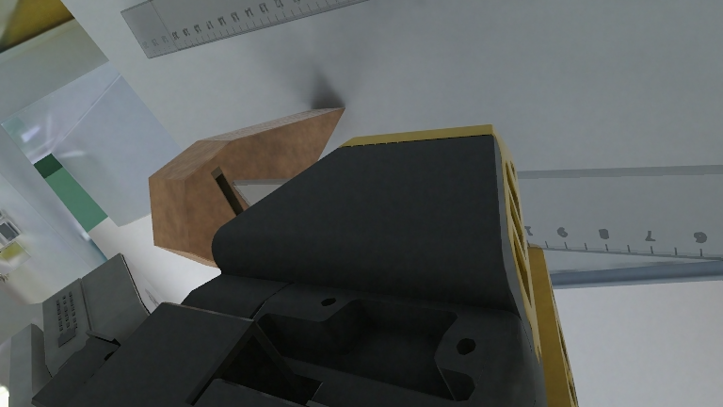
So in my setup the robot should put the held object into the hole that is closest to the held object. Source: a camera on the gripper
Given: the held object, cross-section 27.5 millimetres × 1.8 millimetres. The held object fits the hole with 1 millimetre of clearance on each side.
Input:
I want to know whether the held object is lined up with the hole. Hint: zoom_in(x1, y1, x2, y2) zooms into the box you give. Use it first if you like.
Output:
zoom_in(160, 120, 300, 260)
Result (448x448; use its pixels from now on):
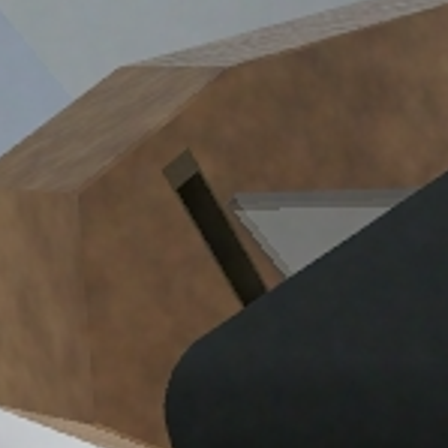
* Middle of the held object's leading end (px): [292, 281]
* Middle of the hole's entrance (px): [246, 282]
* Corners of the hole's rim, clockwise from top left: [175, 189], [198, 170], [311, 368], [291, 387]
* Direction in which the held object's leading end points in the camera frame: [-0.79, -0.01, 0.61]

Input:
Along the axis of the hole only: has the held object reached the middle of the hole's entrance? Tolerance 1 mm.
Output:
Yes
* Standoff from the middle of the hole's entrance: 0.6 mm
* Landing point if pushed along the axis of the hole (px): [288, 281]

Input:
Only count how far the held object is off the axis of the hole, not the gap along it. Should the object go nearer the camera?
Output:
Yes

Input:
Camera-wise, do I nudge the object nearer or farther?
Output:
nearer

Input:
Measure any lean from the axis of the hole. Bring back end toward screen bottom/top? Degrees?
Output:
Toward screen bottom, 4°

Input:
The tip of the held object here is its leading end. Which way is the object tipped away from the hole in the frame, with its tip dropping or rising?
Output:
dropping

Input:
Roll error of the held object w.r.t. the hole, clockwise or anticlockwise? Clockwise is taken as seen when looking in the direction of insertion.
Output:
Anticlockwise

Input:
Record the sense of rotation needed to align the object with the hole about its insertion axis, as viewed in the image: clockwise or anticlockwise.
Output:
clockwise
